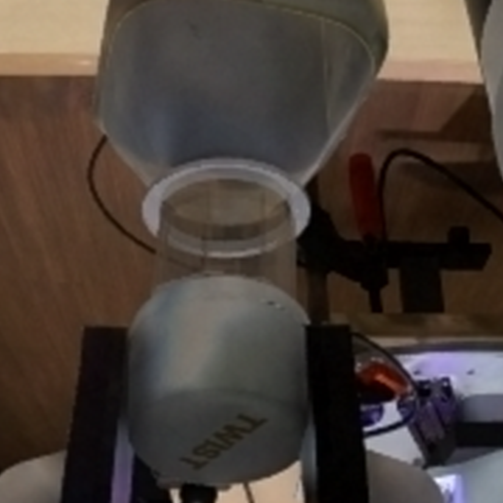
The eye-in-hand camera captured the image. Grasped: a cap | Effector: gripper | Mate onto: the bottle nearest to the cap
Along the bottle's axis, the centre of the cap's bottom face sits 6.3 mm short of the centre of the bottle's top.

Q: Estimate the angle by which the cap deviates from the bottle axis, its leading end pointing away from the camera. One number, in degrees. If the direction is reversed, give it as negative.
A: 15

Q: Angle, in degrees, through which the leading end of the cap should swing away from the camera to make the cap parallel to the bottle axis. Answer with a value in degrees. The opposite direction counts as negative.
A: -15

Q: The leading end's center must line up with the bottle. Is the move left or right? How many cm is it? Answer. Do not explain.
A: right, 0.01 cm
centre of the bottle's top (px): x=222, y=307
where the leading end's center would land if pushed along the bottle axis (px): x=221, y=307
